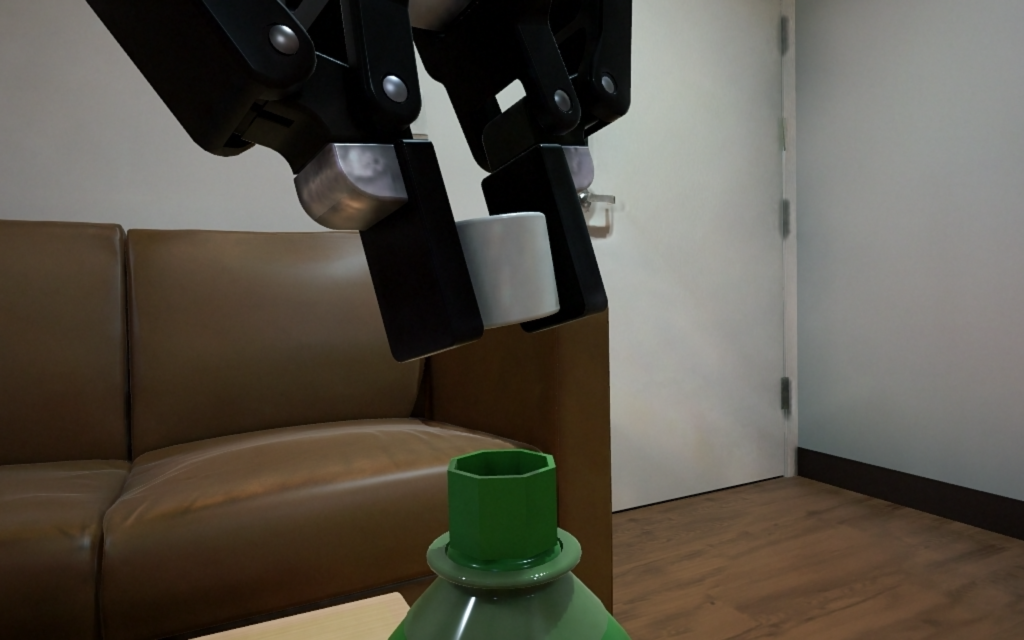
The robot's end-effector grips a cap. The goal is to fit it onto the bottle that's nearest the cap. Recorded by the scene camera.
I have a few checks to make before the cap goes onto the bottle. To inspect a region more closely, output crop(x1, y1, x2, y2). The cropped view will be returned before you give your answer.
crop(290, 130, 710, 550)
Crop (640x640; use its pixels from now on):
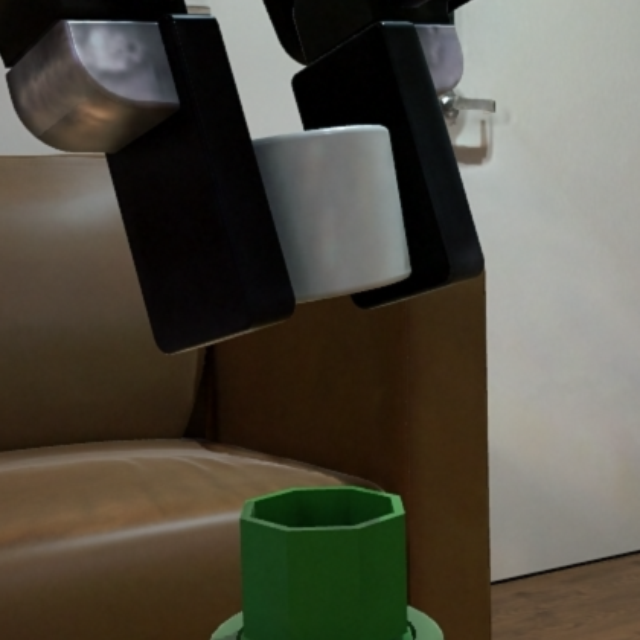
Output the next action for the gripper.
Tilt the cap's back end 7.9 deg right, pivoting on its lower end. Move the cap 1.8 mm right and 5.4 mm to the far side. Then slide it straight on.
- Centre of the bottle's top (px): (322,506)
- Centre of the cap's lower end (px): (303,294)
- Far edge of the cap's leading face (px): (303,287)
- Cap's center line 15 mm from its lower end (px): (285,185)
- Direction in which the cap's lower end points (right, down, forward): [0.16, 0.98, 0.07]
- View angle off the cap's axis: 85.9 deg
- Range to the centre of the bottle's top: 14.5 cm
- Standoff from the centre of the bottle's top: 30.9 mm
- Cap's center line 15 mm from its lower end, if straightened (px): (300,184)
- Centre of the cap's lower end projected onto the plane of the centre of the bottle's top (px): (310,517)
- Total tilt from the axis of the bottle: 8.0 deg
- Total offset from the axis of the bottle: 5.7 mm
